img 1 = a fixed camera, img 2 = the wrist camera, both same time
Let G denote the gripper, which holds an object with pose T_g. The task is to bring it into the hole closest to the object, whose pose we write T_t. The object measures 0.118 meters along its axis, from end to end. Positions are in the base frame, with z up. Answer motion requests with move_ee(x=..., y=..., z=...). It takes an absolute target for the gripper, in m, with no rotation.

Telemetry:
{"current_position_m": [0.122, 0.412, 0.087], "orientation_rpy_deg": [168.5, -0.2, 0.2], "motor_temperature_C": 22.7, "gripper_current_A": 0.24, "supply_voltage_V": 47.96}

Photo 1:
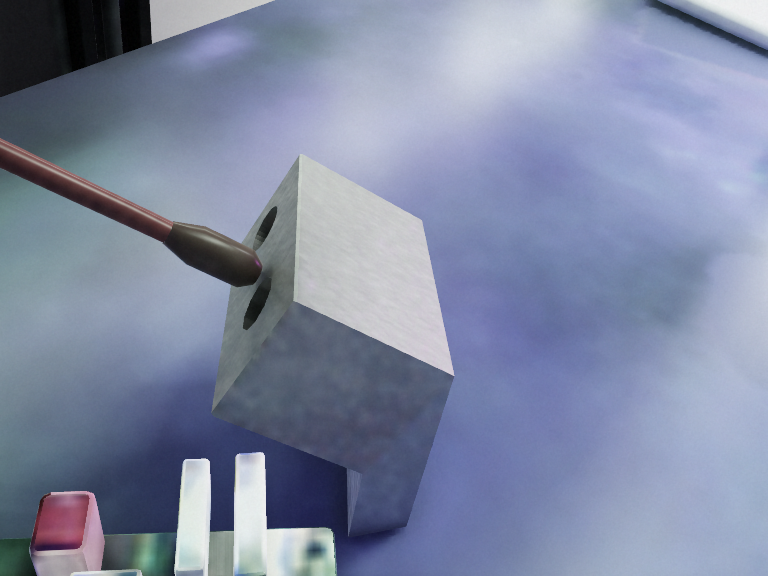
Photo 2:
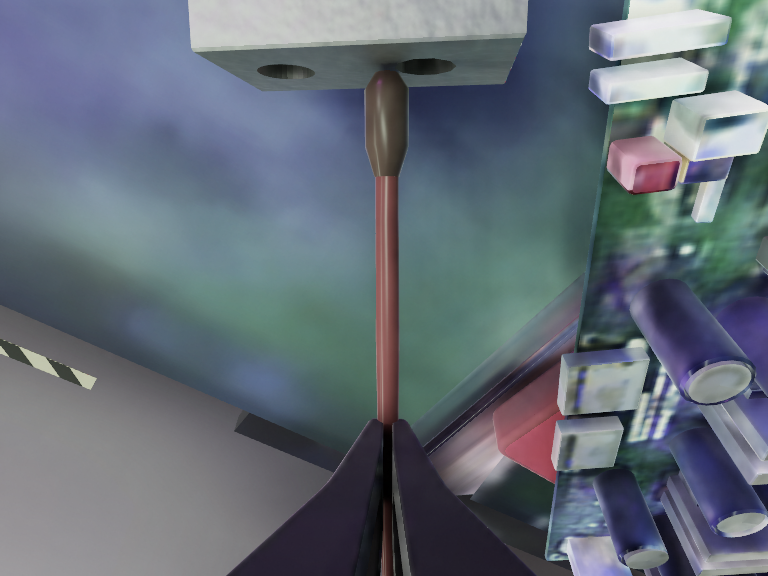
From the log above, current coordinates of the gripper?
[0.122, 0.412, 0.087]
